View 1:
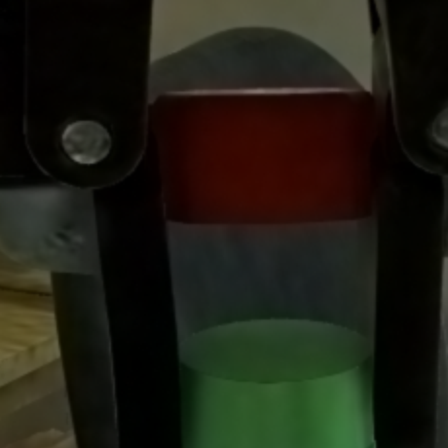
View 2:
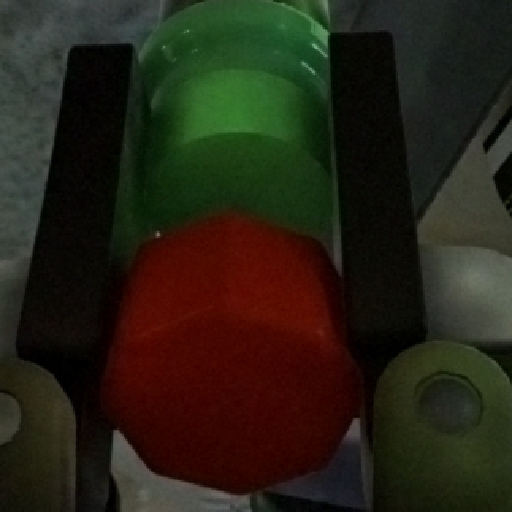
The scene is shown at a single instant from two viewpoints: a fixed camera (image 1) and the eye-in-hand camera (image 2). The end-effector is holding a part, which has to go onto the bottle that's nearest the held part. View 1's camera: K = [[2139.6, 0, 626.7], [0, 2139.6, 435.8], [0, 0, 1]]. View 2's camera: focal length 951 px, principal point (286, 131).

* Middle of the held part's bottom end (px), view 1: (269, 215)
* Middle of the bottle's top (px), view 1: (274, 348)
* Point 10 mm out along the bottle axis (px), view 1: (271, 263)
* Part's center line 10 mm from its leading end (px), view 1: (265, 123)
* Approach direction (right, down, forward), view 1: [-0.03, 0.93, 0.36]
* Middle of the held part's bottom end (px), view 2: (236, 312)
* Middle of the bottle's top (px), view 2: (240, 204)
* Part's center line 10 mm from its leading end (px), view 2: (232, 382)
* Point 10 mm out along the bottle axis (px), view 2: (238, 270)
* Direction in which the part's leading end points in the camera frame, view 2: [-0.01, -0.48, 0.88]
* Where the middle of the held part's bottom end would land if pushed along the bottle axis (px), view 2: (239, 205)
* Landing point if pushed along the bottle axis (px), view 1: (274, 349)
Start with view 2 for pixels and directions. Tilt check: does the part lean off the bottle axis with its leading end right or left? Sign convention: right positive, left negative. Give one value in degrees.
+1
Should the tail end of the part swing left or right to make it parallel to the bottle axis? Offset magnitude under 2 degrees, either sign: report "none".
none
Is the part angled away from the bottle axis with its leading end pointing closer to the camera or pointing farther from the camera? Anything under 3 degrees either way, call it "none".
Farther
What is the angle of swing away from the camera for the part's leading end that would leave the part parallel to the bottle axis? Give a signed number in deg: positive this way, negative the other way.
-11
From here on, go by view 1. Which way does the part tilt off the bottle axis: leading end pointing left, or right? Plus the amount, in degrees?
1 degree right
